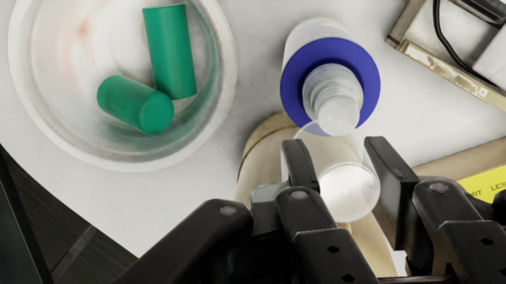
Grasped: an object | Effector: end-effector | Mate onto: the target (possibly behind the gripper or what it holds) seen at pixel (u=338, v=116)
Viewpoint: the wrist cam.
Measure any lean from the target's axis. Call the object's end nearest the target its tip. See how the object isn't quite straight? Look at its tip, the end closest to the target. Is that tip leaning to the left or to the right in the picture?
Left
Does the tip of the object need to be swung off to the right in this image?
Yes.
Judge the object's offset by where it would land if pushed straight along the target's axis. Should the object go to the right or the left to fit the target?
It should go to the right.
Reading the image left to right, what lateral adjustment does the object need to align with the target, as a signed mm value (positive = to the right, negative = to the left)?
+8 mm
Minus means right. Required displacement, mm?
-8 mm
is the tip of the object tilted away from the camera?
no
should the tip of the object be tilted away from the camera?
yes
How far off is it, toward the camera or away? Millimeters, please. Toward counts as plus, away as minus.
-5 mm
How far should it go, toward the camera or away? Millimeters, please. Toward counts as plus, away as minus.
+5 mm
